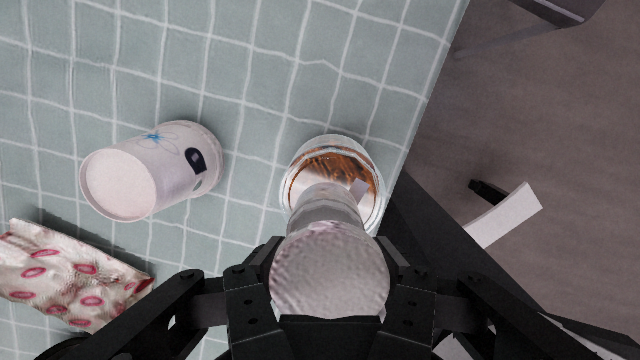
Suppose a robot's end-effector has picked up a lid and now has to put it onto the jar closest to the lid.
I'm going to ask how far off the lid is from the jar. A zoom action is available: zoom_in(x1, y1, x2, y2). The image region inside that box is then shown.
zoom_in(210, 140, 430, 360)
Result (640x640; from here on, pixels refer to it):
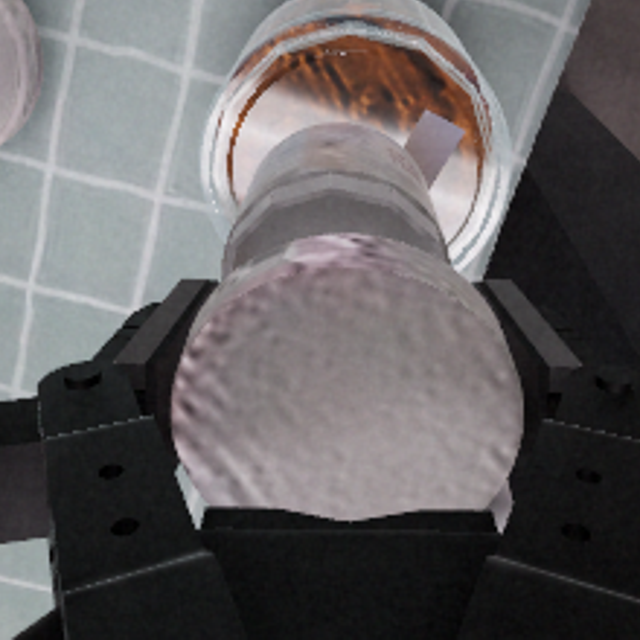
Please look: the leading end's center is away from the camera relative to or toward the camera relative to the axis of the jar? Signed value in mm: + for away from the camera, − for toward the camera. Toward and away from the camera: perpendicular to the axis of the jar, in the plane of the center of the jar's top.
-2.9
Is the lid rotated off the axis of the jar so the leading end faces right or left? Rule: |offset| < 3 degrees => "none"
none
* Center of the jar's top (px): (335, 297)
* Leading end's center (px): (345, 382)
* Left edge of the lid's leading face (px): (182, 378)
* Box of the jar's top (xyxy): [220, 189, 452, 396]
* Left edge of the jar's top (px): (217, 294)
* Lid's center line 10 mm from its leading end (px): (345, 422)
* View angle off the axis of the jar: 30.4 degrees
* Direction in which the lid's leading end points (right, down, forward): [0.03, -0.29, 0.96]
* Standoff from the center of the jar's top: 32.0 mm
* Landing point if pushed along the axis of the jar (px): (346, 285)
